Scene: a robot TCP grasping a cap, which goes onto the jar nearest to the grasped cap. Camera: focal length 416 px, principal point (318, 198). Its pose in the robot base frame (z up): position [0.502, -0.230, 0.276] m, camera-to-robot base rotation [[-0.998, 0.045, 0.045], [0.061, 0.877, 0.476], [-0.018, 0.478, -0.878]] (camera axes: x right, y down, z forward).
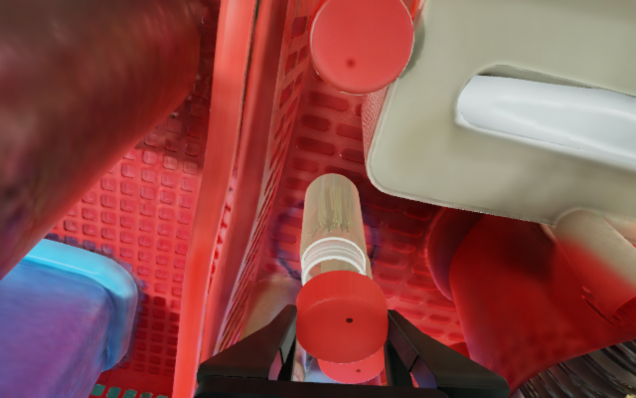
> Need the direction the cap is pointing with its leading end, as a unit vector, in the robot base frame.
[-0.01, 0.00, -1.00]
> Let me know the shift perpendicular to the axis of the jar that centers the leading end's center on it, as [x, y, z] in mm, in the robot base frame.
[3.3, 8.8, 0.0]
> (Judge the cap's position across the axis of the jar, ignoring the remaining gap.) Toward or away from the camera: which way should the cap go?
Away from the camera
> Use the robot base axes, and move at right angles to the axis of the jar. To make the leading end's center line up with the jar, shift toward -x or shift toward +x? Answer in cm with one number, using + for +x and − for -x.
0.33
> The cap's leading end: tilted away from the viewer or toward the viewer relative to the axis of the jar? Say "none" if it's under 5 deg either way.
none
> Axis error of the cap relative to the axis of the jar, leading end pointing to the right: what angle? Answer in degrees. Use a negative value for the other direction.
1
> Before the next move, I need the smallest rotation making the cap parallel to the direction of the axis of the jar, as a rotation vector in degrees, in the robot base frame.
[0, -1, 0]
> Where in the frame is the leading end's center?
(341, 305)
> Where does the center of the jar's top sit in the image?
(333, 282)
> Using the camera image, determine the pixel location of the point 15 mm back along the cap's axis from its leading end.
(341, 329)
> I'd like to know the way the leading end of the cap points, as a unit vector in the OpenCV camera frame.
[0.03, -0.48, 0.88]
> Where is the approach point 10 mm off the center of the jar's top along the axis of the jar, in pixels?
(334, 295)
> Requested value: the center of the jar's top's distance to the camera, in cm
23.0 cm
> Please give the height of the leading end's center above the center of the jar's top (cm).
2.75 cm
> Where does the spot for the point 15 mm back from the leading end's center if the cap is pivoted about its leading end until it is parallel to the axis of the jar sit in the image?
(342, 329)
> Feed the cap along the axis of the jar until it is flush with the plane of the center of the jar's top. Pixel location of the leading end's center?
(339, 269)
